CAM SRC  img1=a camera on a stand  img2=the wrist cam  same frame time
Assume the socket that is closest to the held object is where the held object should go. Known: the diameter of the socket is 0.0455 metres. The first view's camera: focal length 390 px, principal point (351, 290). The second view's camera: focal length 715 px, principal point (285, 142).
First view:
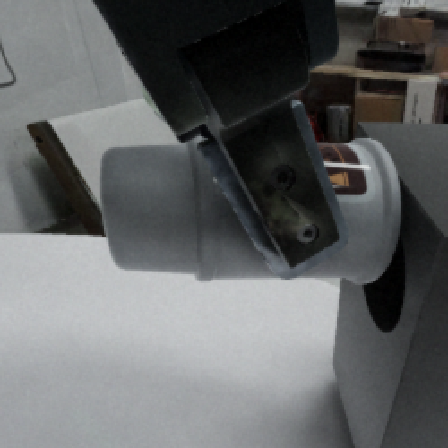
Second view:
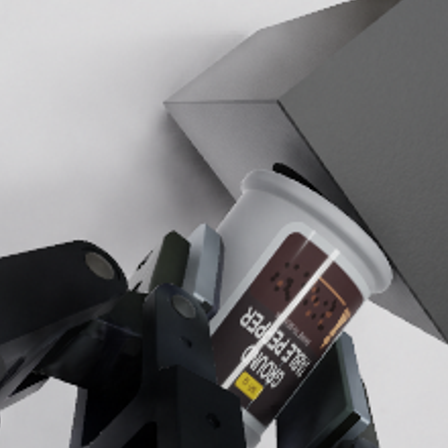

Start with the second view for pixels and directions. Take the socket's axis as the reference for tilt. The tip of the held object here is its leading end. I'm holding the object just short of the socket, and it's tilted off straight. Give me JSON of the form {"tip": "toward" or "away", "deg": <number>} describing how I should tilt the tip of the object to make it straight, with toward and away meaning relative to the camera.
{"tip": "toward", "deg": 4}
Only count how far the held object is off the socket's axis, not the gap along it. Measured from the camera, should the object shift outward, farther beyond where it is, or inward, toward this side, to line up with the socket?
Outward
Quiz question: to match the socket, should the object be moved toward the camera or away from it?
Away from it
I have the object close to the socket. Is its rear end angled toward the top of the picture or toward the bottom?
Bottom
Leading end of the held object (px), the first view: (364, 213)
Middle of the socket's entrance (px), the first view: (378, 265)
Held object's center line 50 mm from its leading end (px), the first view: (197, 213)
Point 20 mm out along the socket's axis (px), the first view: (320, 269)
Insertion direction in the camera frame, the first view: [0.97, -0.09, 0.25]
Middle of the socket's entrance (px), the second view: (326, 227)
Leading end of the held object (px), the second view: (319, 225)
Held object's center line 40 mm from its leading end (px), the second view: (218, 356)
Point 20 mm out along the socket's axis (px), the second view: (271, 274)
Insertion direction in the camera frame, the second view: [0.75, -0.61, 0.24]
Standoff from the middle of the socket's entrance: 4.8 mm
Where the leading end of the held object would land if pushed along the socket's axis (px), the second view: (333, 213)
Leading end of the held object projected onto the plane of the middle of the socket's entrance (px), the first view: (378, 212)
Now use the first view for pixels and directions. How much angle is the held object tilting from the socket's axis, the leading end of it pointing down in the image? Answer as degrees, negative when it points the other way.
1
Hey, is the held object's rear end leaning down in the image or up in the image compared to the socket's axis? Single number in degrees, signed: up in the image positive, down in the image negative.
1
